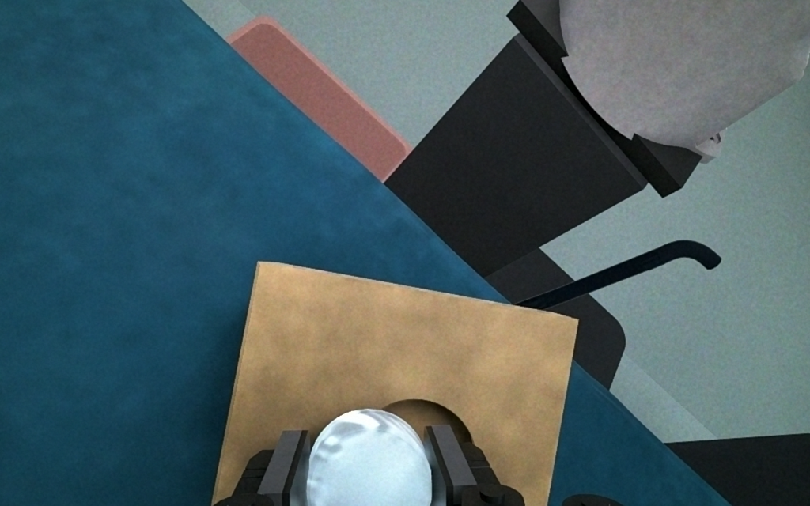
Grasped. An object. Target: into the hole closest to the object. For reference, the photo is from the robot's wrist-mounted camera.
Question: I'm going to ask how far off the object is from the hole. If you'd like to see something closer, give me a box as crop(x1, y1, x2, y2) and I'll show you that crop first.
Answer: crop(180, 136, 550, 506)
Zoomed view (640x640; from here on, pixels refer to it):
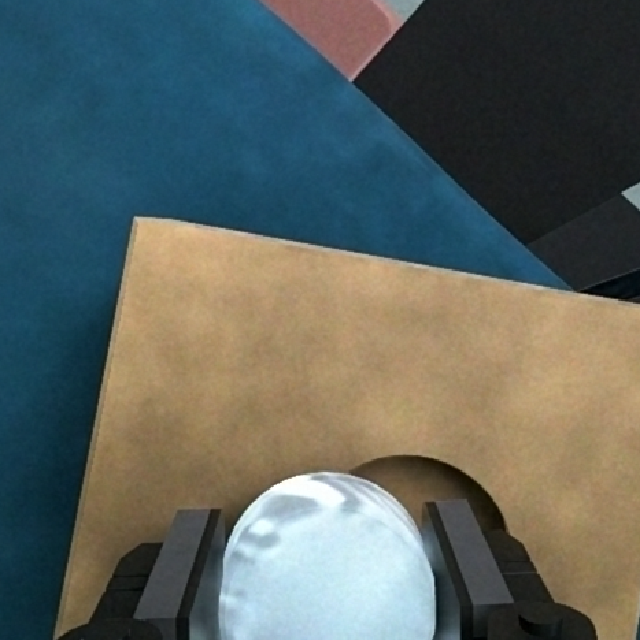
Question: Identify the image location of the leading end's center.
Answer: [325, 572]
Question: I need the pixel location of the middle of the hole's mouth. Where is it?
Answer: [406, 562]
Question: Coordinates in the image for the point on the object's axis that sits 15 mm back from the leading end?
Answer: [325, 609]
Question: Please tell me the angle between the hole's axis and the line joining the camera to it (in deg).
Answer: 19°
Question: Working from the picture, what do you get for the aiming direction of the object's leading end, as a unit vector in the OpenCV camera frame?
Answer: [-0.06, 0.04, 1.00]
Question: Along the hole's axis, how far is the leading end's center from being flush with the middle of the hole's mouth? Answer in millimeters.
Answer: 14.8 mm
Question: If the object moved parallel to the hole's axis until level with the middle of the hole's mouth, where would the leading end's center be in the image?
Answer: [331, 542]
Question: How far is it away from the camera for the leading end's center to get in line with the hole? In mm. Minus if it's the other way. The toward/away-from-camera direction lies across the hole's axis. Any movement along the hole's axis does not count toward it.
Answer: 2.8
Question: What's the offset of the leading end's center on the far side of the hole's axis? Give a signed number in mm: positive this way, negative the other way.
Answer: -2.8
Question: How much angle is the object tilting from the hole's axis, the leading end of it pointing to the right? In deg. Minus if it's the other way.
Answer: -4
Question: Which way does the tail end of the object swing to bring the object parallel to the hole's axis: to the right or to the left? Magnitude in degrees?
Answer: left, 4°
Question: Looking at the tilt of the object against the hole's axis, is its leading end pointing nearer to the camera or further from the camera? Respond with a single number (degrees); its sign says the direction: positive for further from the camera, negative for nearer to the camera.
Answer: 1
